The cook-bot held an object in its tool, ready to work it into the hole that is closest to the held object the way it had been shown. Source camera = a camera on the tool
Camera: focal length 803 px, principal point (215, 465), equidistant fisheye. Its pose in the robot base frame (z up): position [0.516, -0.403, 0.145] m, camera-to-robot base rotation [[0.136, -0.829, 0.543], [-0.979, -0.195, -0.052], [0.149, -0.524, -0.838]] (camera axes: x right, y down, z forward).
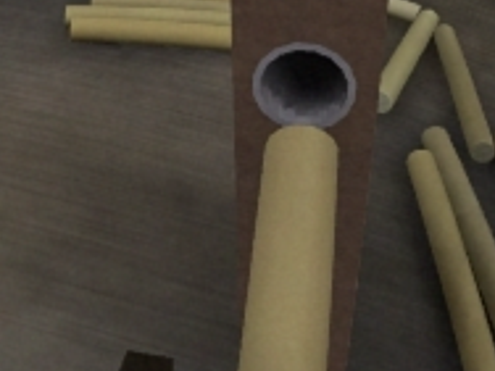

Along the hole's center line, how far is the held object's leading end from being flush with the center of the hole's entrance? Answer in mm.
16.2 mm
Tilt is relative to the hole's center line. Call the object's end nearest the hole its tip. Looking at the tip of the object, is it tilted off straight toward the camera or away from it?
Toward
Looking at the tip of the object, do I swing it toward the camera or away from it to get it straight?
Away
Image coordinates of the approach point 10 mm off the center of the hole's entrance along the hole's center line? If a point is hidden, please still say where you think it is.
(300, 123)
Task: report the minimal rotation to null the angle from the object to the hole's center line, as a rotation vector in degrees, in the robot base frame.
[0, 11, -2]
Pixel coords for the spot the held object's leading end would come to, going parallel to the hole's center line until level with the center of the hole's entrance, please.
(307, 88)
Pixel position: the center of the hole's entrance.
(304, 88)
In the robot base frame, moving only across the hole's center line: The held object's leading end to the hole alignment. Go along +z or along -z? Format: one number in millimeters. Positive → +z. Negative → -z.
-0.1
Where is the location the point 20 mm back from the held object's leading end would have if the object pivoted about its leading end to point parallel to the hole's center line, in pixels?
(292, 248)
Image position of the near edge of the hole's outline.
(307, 49)
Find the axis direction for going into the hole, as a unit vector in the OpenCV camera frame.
[0.13, -0.83, 0.54]
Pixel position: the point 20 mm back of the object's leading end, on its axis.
(291, 271)
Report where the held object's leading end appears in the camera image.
(301, 148)
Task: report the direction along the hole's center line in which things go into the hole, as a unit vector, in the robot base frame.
[1.00, 0.01, 0.00]
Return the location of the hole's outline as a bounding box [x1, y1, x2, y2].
[260, 49, 348, 124]
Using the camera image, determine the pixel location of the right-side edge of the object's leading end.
(338, 152)
